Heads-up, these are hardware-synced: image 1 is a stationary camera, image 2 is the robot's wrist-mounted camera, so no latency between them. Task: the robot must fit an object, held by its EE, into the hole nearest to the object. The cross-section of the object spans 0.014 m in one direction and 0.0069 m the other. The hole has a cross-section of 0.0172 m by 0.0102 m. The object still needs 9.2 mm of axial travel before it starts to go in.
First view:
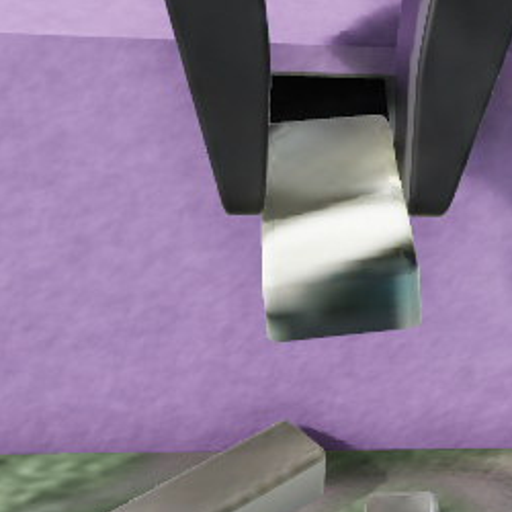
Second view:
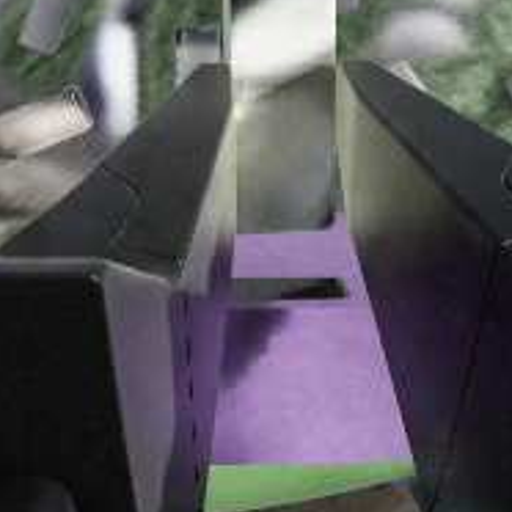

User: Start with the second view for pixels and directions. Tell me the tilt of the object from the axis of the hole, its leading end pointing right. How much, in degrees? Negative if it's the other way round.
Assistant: 1.2
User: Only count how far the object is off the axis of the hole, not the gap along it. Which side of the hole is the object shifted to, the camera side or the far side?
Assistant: The camera side, 1.5 mm.
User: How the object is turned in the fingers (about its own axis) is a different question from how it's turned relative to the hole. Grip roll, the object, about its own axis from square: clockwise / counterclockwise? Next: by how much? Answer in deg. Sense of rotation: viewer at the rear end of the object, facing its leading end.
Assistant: Counterclockwise, 7.0°
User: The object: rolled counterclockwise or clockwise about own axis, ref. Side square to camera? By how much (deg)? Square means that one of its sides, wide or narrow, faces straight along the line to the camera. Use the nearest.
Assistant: Counterclockwise, 11.6°
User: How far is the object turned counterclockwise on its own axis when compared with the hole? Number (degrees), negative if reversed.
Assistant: 6.3
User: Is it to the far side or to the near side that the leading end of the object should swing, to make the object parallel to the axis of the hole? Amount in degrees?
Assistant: Near side, 4.8°
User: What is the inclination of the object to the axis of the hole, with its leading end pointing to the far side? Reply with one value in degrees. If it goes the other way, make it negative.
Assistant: 4.8
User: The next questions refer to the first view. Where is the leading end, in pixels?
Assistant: (326, 143)
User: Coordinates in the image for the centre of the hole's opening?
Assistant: (322, 115)
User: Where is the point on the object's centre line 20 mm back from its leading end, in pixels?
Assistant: (335, 231)
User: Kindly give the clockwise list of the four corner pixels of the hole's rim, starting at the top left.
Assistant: (248, 74), (398, 79), (392, 154), (246, 150)
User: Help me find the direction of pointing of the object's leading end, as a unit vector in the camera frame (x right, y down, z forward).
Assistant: [-0.17, -0.39, 0.91]
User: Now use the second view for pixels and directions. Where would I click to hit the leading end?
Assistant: (280, 227)
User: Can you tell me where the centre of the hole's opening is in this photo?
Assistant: (279, 288)
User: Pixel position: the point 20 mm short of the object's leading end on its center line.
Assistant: (280, 82)
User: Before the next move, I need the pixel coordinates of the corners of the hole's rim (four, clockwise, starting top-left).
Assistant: (217, 278), (335, 277), (346, 298), (219, 299)
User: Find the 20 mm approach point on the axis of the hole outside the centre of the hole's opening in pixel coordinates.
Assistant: (283, 147)
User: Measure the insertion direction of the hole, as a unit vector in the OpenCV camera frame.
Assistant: [-0.01, 1.00, 0.03]
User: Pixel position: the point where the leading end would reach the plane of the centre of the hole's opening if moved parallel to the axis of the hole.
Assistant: (279, 291)
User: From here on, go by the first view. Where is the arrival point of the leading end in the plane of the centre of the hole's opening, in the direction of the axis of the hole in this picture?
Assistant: (325, 103)
